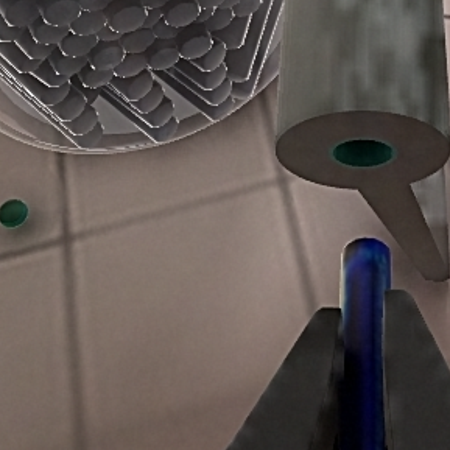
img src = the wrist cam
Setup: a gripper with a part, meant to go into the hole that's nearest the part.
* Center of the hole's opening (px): (363, 153)
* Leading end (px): (366, 249)
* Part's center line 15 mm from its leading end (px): (366, 343)
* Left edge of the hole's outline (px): (332, 153)
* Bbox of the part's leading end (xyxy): [341, 234, 391, 264]
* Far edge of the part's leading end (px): (366, 264)
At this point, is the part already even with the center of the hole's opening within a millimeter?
No
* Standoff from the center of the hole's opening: 11.7 mm
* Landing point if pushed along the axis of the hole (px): (366, 178)
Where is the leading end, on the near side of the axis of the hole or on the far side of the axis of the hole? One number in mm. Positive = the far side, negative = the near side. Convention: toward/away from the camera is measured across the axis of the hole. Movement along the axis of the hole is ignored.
8.6
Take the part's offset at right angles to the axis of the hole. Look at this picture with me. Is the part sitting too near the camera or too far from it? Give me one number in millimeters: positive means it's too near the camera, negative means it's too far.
-8.6 mm
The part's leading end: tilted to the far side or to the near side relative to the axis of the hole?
Far side
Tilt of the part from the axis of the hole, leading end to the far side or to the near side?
Far side
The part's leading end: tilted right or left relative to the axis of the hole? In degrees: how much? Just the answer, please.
Right, 0.2 deg
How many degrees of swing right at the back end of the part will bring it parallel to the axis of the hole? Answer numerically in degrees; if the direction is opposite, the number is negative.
0.2
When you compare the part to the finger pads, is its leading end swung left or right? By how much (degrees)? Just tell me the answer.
Left, 0.4 deg
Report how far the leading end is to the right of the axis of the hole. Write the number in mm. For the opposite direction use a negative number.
0.5
